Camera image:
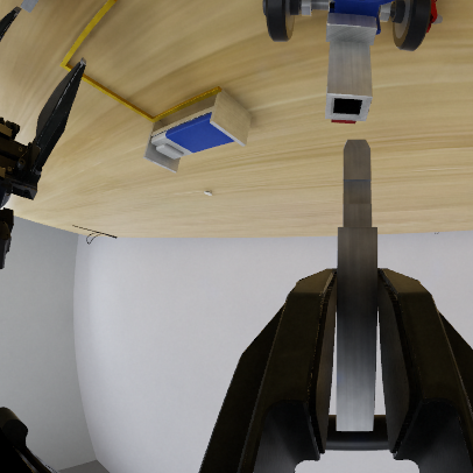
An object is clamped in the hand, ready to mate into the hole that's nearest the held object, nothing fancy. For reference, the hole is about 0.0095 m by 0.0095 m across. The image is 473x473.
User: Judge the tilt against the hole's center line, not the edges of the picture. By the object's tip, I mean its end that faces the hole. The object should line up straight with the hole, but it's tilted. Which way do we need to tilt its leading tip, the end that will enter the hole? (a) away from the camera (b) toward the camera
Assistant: a
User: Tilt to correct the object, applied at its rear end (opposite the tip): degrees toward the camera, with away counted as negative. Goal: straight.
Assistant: 3°
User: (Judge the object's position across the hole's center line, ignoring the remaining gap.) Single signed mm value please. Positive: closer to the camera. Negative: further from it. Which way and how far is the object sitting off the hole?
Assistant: -6.8
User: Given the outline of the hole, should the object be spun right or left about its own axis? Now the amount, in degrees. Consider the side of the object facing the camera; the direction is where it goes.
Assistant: 7° right
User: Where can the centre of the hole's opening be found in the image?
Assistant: x=347, y=108
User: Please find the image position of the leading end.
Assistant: x=356, y=142
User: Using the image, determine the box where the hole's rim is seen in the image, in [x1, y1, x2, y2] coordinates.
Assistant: [331, 98, 364, 117]
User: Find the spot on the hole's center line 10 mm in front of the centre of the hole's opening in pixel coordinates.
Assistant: x=347, y=133
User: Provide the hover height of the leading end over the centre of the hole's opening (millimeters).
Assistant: 9.8
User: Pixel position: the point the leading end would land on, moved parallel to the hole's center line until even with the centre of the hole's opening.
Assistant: x=356, y=119
